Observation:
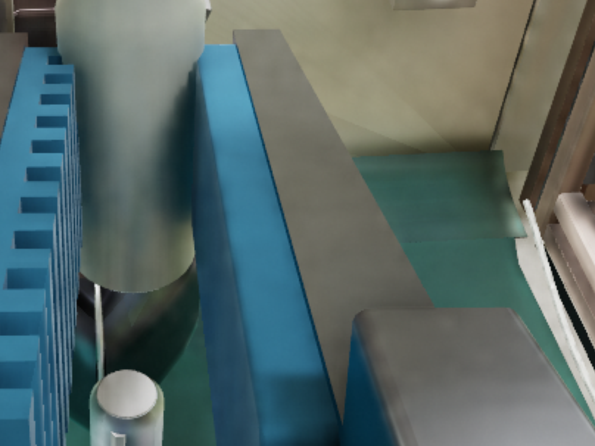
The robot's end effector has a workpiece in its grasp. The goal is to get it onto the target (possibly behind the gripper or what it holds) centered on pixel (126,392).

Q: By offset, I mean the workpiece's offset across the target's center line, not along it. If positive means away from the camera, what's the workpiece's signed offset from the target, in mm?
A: +2.2 mm
